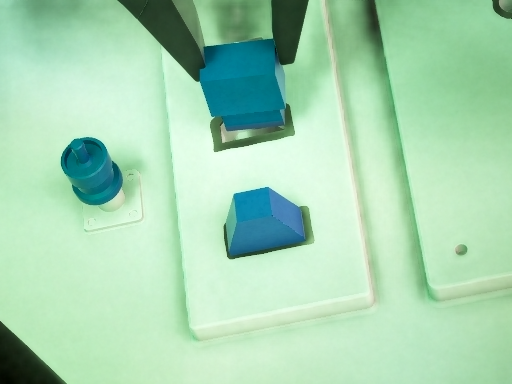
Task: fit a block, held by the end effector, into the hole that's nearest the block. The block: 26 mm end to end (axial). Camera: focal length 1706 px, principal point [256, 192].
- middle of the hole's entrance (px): [251, 122]
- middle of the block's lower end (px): [255, 117]
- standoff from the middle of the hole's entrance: 2 mm
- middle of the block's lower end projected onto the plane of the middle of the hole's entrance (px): [257, 121]
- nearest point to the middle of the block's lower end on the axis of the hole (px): [249, 117]
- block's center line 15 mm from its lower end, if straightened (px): [244, 88]
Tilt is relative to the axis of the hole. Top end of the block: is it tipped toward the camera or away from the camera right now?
away
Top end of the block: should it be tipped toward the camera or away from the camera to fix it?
toward
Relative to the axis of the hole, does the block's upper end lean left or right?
right
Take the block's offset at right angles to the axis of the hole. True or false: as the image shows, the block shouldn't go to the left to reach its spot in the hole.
False
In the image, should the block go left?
Yes
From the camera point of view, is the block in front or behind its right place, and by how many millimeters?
In front, 1 mm
